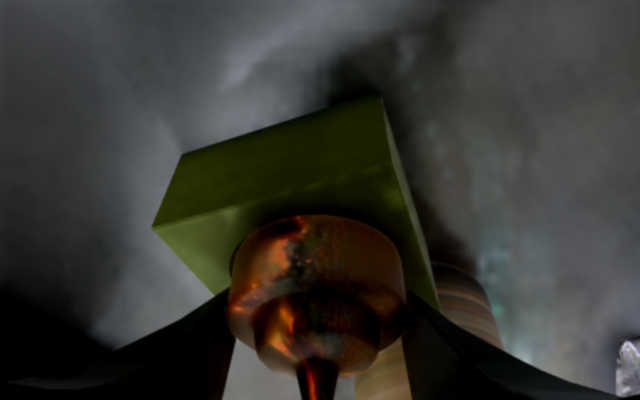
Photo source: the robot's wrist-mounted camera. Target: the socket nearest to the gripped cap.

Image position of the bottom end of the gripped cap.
[317, 270]
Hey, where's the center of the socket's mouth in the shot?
[310, 275]
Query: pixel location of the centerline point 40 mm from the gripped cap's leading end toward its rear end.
[315, 387]
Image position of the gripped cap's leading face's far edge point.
[316, 312]
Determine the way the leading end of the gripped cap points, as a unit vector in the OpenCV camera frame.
[0.01, -0.71, 0.71]
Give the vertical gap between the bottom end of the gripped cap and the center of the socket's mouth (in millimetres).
2.9 mm
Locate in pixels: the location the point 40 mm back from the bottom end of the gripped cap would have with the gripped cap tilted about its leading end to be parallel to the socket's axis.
[315, 385]
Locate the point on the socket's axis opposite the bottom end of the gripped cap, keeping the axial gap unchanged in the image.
[310, 282]
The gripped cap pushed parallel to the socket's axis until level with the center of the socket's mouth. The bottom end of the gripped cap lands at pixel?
[318, 263]
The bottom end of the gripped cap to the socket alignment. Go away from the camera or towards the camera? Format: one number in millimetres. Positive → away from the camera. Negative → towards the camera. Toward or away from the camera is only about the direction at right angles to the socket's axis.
7.1
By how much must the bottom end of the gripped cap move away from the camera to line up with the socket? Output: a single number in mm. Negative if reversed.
7.1
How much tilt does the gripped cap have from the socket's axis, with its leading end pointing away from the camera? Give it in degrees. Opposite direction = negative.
-2
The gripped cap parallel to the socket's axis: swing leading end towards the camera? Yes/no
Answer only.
No
